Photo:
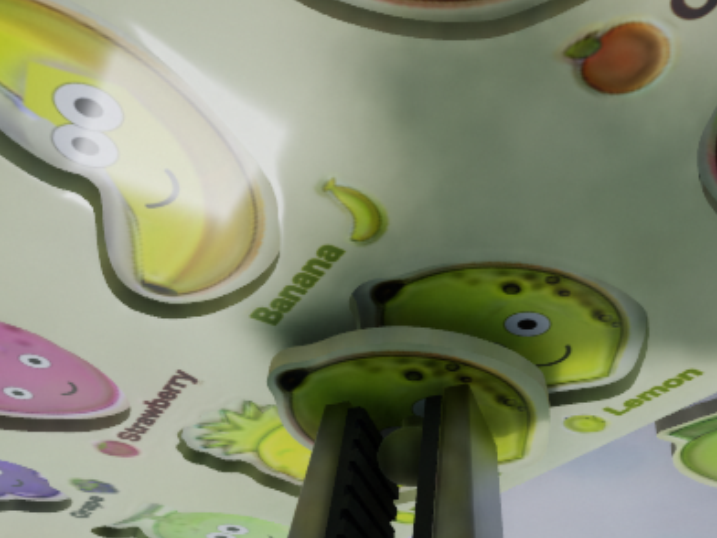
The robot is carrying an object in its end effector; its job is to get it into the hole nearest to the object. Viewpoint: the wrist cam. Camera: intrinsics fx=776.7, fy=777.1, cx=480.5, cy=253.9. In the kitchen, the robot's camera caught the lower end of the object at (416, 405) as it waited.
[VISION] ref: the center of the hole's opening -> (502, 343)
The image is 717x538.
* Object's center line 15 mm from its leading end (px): (411, 481)
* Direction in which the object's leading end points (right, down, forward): [0.00, -0.75, 0.66]
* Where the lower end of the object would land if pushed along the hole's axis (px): (418, 379)
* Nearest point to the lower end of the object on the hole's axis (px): (502, 370)
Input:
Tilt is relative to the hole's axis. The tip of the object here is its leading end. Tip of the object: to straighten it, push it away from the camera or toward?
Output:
Toward
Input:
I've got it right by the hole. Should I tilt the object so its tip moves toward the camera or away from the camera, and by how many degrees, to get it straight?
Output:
Tip toward the camera, 4.5°
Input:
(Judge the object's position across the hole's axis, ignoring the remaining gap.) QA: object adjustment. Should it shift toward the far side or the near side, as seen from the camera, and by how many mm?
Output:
Near side, 14 mm
